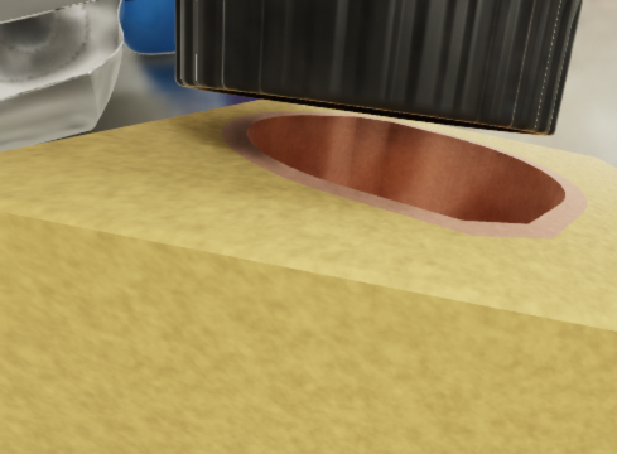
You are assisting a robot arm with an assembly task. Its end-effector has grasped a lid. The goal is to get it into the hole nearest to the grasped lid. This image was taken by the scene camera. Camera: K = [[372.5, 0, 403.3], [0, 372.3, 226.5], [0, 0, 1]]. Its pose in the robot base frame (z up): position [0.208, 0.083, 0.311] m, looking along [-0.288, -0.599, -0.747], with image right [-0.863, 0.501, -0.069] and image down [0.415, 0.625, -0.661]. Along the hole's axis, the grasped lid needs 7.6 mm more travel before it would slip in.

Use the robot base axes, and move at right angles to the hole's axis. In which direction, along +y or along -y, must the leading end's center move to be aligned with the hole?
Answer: -y

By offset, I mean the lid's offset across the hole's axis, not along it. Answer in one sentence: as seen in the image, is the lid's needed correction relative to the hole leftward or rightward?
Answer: Its needed correction is rightward.

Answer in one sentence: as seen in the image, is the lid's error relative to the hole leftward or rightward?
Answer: Its error is leftward.

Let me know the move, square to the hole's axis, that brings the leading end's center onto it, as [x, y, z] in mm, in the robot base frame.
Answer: [-10.5, -1.0, -5.3]

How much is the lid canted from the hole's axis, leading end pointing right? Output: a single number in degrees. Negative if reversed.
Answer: 4

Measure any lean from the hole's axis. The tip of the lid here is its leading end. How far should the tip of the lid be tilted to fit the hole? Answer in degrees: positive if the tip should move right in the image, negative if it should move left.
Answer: -4°

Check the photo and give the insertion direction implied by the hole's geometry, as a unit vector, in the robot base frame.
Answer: [0.42, 0.23, -0.88]

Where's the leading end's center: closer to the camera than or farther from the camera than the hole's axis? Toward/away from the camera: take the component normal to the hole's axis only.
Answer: Closer

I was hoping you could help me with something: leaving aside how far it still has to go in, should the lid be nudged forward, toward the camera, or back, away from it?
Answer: back

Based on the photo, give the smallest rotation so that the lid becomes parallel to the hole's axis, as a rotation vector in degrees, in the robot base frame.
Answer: [-8, 2, -3]

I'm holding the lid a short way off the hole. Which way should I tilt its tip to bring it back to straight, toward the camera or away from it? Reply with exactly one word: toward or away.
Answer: away

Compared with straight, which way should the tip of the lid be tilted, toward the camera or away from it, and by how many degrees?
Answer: Away from the camera, 8°

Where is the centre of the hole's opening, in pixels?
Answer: (411, 151)

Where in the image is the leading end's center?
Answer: (375, 113)

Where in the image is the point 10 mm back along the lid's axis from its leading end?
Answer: (381, 60)

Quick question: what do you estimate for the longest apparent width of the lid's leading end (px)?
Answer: 381

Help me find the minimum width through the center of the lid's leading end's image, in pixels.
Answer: 8

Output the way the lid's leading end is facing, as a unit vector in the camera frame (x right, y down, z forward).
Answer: [-0.13, 0.96, 0.27]

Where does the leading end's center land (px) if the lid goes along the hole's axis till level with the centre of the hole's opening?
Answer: (369, 150)

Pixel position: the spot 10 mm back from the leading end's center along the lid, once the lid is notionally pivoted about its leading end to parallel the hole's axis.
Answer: (383, 60)
